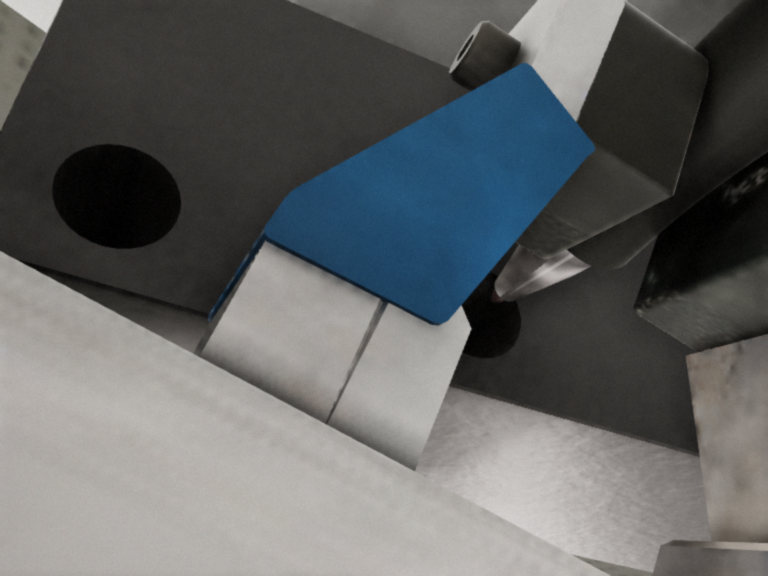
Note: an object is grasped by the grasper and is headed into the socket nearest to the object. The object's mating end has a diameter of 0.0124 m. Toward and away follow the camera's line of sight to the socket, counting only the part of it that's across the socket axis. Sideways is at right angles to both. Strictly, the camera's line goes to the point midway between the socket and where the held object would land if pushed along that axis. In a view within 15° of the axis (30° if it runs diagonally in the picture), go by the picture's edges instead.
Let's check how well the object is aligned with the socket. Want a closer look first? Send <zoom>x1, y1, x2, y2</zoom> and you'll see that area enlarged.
<zoom>360, 150, 600, 390</zoom>
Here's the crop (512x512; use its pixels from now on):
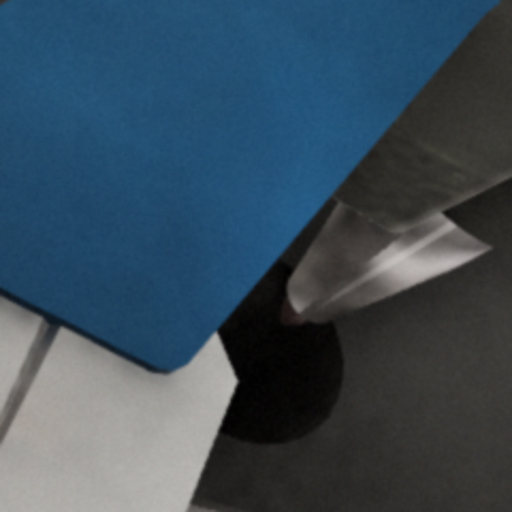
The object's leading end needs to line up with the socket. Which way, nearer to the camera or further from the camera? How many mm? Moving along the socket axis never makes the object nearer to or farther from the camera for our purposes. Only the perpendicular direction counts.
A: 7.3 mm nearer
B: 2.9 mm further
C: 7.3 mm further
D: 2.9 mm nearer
D
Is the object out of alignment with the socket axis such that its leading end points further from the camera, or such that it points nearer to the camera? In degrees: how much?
nearer, 3°
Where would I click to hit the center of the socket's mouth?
[245, 338]
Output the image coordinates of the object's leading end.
[283, 321]
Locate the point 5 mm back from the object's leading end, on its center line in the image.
[331, 281]
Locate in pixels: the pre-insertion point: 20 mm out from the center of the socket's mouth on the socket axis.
[444, 167]
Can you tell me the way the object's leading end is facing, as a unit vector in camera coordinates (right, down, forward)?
[-0.44, 0.47, 0.77]
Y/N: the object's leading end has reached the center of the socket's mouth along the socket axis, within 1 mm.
yes
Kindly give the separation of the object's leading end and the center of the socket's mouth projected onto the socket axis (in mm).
0.3 mm
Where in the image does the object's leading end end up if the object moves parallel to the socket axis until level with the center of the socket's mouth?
[281, 323]
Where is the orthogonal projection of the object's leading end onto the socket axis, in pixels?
[247, 336]
